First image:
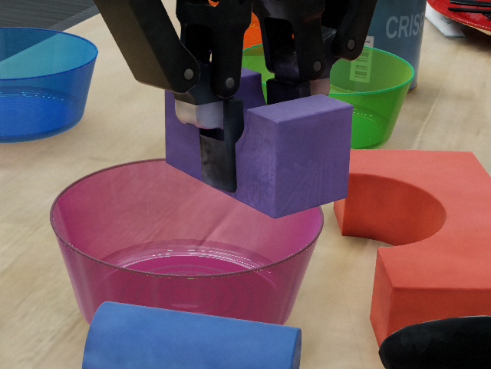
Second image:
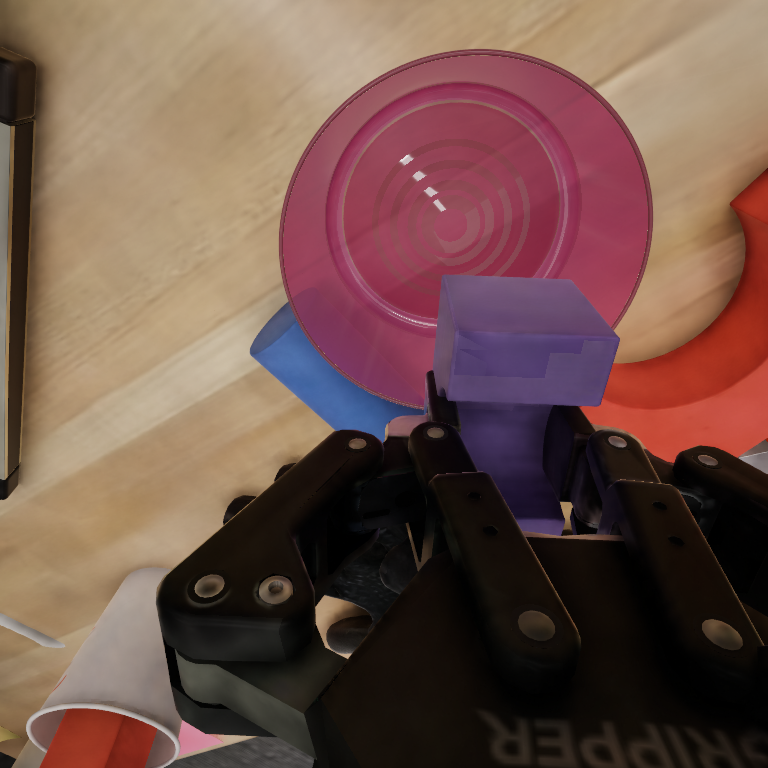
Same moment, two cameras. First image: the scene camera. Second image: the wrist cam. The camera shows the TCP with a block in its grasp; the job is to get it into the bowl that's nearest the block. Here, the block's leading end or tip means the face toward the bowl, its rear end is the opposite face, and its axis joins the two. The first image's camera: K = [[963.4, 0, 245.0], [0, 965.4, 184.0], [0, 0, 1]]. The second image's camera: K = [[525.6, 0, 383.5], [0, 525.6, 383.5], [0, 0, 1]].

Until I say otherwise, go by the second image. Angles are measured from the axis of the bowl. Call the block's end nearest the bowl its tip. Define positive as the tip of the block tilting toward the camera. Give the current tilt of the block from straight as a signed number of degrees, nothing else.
-2.6
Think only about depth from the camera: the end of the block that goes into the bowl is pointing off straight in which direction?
Away from the camera
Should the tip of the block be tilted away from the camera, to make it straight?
No
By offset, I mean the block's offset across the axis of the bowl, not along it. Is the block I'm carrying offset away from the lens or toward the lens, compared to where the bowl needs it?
It's offset away from the lens.
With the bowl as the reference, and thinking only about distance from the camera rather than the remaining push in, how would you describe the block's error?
Further from the camera than the target
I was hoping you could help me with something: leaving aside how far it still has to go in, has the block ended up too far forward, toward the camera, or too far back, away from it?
back
